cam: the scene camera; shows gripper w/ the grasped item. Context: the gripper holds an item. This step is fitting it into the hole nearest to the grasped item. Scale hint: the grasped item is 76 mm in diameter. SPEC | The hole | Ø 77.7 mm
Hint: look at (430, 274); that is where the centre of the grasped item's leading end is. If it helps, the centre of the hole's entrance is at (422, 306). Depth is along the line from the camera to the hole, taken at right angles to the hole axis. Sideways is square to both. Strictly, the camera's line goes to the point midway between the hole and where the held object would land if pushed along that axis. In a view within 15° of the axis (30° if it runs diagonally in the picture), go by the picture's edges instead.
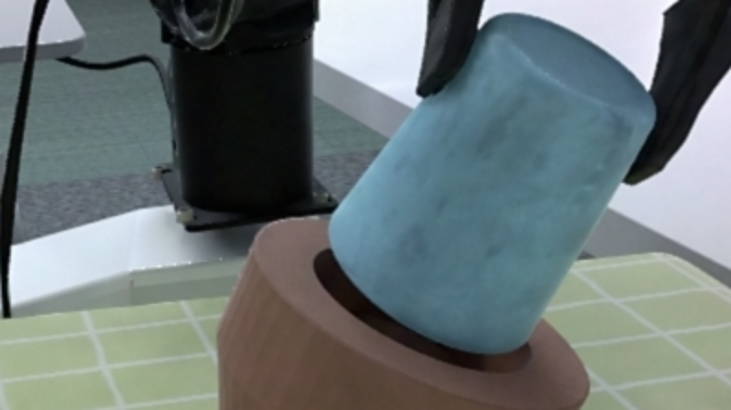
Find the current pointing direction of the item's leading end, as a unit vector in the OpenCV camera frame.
[-0.37, 0.68, 0.64]

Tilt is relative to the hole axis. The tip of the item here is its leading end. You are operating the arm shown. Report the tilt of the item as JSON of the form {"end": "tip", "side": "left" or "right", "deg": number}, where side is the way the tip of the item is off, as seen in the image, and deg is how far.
{"end": "tip", "side": "left", "deg": 7}

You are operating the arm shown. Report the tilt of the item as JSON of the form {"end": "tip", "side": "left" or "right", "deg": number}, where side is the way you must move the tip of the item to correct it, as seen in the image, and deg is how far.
{"end": "tip", "side": "right", "deg": 7}

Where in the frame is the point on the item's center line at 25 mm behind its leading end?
(470, 216)

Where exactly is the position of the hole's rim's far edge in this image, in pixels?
(439, 272)

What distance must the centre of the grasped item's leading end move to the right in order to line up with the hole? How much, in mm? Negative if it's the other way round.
2.4

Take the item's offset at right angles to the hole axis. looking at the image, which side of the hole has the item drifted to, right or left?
left

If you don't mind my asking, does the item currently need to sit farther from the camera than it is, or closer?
closer

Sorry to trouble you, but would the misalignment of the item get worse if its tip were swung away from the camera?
Yes

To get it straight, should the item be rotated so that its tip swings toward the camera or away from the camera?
Toward the camera

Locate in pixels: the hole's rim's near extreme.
(402, 345)

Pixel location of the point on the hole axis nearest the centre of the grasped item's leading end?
(433, 285)

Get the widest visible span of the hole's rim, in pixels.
239 px

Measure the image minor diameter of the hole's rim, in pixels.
81 px

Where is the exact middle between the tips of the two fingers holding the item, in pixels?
(536, 126)

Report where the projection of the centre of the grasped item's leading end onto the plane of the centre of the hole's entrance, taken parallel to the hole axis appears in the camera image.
(419, 295)

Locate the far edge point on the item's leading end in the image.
(456, 230)

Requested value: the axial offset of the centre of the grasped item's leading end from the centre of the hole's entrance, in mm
8.1 mm
